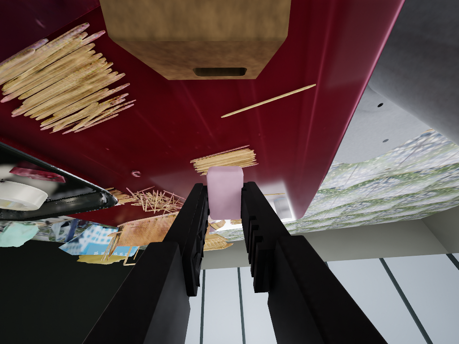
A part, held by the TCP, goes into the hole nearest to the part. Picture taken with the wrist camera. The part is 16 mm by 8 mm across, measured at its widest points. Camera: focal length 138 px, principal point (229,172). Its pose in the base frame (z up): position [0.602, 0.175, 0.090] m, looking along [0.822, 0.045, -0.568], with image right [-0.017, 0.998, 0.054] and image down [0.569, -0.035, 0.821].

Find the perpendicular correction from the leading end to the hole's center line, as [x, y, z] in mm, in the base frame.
[-2.5, -0.6, 3.6]

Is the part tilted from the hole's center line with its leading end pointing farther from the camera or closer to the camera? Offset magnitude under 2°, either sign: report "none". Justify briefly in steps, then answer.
Leading end at (224,168)
20 mm back along its center line: (225,205)
If it were straight, that would be at (226,206)
The difference has a component of 0.5 px farther from the camera
At about 1.19 px/mm, that's 0.5 / 1.19 = 0.4 mm
Its rear end leans asin(0.4 / 20) = 1° that way, so its leading end points closer to the camera
So: none

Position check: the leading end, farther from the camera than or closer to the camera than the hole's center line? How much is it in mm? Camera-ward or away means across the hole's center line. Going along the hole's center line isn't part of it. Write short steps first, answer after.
Leading end at (224,168), hole at (220,72)
Gap along the axis ≈ 34.3 mm
Pushed straight in, it lands at (222,76)
Its miss has a component of 4.0 px farther from the camera
Scale that way ≈ 0.9 px/mm
Offset = 4.0 / 0.9 = 4.4 mm
So: Farther, 4.4 mm

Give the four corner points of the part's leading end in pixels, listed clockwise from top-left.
(208,165), (241,164), (243,171), (205,171)

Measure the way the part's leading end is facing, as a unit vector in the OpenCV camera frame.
[-0.01, -0.93, -0.38]

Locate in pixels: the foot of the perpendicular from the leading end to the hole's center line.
(223,171)
